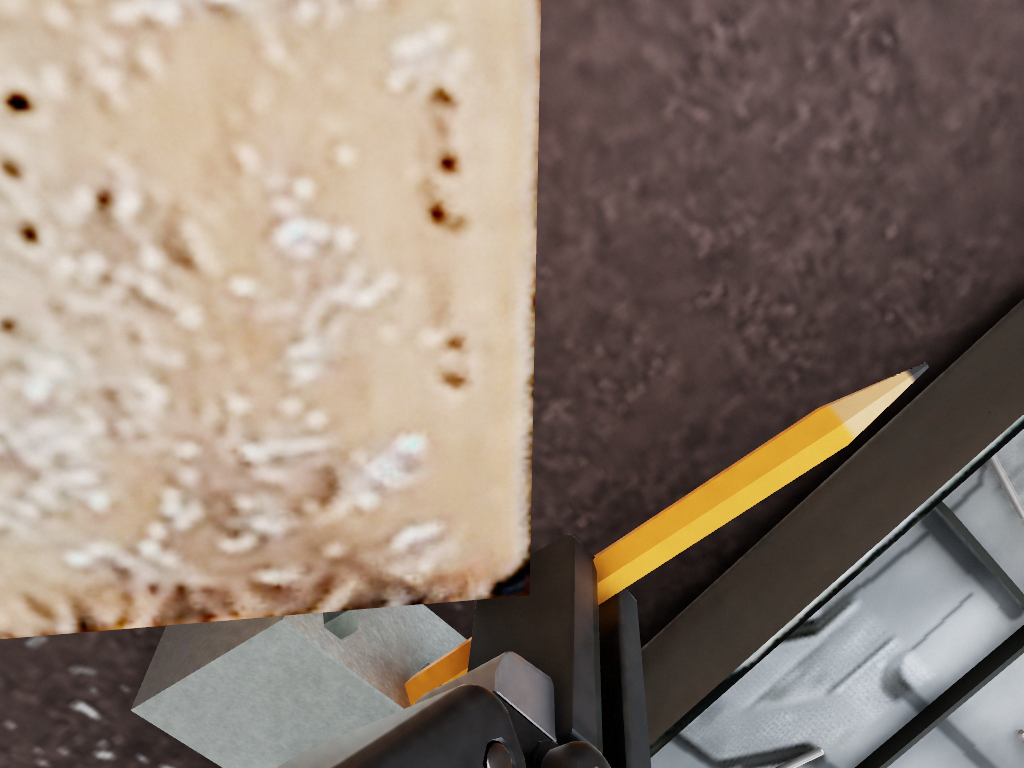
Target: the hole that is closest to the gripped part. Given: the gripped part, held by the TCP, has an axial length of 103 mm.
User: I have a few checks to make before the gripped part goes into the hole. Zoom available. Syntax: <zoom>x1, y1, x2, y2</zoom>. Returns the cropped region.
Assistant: <zoom>350, 638, 480, 768</zoom>
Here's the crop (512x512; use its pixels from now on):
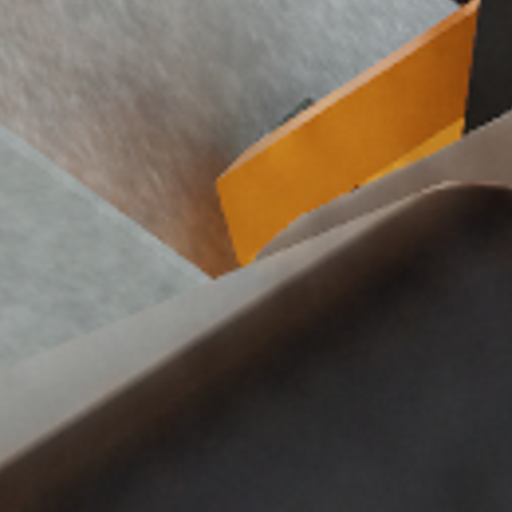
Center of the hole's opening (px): [323, 189]
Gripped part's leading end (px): [271, 227]
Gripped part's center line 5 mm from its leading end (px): [352, 174]
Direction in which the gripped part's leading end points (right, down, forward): [-0.78, 0.58, 0.23]
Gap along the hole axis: 2.2 mm
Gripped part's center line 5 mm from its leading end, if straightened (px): [346, 192]
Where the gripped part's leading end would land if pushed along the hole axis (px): [239, 242]
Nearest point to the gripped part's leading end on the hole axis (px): [354, 175]

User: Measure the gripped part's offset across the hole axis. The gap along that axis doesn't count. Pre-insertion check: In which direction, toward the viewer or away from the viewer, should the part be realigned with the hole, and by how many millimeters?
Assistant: Away from the viewer, 6.7 mm

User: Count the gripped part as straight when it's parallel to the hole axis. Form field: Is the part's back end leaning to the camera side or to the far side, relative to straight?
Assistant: The back end leans 12° to the far side.

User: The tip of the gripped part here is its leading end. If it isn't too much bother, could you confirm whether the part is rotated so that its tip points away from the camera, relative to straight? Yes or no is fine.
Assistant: No

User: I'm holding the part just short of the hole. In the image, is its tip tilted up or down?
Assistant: Down

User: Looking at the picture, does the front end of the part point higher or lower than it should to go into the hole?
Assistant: lower
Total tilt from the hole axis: 14 deg
